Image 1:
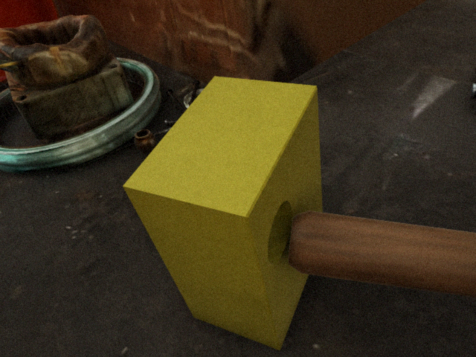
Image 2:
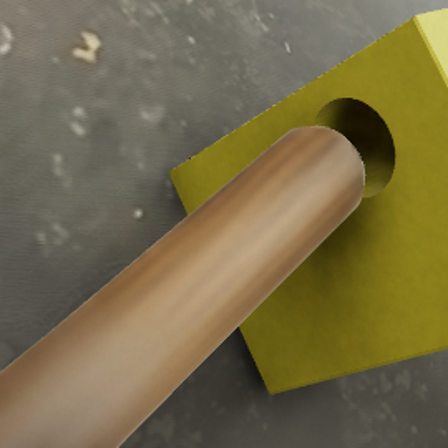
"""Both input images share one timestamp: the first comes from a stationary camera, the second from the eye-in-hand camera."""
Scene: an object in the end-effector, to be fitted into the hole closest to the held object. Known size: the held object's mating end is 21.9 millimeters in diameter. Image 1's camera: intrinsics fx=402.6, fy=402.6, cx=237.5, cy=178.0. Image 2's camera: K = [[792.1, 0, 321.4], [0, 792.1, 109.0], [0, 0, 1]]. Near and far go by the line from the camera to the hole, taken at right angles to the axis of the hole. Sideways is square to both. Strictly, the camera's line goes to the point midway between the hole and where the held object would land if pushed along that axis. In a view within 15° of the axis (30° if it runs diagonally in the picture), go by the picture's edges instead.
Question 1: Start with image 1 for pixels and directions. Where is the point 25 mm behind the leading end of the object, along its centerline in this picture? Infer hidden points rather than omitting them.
(362, 249)
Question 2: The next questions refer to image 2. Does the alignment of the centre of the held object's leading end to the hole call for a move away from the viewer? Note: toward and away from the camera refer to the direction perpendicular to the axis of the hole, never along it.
No
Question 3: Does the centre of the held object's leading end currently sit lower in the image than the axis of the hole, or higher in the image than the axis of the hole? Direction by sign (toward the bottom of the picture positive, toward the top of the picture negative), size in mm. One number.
1
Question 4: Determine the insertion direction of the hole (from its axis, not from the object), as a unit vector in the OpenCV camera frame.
[0.61, -0.21, 0.76]
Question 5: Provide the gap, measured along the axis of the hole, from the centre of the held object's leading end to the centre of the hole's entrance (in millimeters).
3 mm
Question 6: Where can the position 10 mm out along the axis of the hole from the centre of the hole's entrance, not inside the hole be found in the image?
(323, 160)
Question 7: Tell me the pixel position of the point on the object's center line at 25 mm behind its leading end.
(261, 224)
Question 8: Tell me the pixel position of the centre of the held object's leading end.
(333, 159)
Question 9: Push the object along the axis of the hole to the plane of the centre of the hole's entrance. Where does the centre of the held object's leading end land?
(342, 155)
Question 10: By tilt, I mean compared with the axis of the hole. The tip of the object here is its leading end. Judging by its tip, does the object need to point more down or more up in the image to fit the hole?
down
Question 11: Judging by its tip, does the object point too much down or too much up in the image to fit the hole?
up
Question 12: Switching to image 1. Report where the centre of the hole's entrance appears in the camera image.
(280, 232)
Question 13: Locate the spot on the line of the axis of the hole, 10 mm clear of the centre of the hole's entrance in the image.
(307, 239)
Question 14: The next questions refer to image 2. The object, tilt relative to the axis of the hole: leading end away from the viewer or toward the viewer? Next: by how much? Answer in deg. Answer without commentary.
Toward, 8°
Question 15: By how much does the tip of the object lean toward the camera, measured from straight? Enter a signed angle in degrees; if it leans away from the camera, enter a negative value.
8°
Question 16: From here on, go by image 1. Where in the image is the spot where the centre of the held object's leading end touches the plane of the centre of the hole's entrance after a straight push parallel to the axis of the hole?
(281, 237)
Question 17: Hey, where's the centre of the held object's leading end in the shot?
(290, 239)
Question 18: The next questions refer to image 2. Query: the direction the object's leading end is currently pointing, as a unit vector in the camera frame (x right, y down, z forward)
[0.58, -0.48, 0.66]
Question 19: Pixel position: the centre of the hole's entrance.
(351, 148)
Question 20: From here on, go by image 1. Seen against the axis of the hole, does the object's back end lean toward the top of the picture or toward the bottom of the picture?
Up
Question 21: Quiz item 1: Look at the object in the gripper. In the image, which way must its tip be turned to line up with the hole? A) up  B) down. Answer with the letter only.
A
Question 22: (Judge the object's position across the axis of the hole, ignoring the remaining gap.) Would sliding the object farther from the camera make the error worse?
Yes
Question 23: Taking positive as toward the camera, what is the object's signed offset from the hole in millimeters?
-3 mm
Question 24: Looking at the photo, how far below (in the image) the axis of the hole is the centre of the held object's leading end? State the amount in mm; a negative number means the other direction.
2
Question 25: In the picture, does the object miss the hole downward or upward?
It misses downward in the picture.
